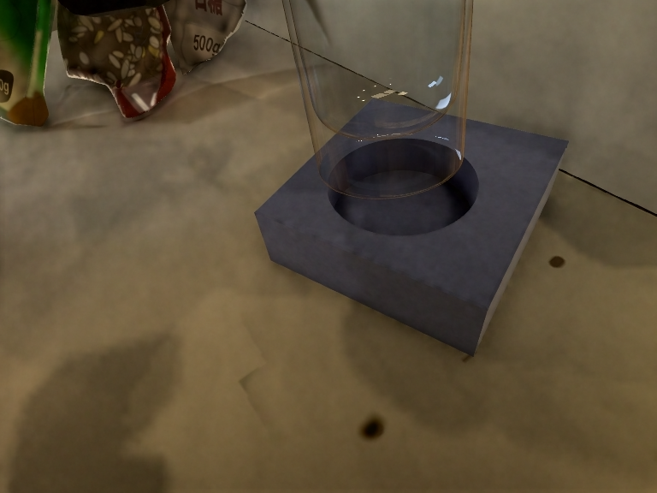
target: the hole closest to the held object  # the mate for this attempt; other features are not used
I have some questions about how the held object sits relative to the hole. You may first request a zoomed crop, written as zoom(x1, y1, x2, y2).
zoom(190, 0, 530, 340)
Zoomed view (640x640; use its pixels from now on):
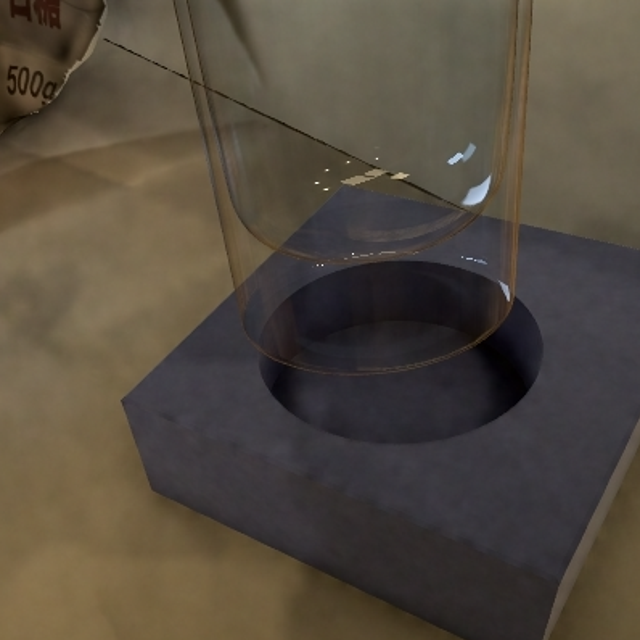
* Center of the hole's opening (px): [396, 341]
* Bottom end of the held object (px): [374, 309]
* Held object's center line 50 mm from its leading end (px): [353, 37]
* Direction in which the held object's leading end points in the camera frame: [0.16, 0.79, 0.60]
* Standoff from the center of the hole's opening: 6 mm
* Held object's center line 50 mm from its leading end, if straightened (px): [371, 51]
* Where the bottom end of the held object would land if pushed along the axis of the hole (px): [374, 330]
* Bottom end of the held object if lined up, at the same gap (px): [396, 320]
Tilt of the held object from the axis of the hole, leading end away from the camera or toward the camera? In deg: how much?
Toward, 10°
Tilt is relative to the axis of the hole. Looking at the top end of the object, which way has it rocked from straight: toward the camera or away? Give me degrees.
Away from the camera, 10°
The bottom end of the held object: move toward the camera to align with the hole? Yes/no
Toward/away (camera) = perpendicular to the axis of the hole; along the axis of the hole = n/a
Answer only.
Yes
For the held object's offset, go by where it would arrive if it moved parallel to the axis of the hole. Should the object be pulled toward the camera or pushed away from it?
pulled
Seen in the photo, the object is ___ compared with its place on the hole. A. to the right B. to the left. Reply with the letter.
B
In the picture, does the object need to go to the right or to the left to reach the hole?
It needs to go to the right.
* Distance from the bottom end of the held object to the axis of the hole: 6 mm
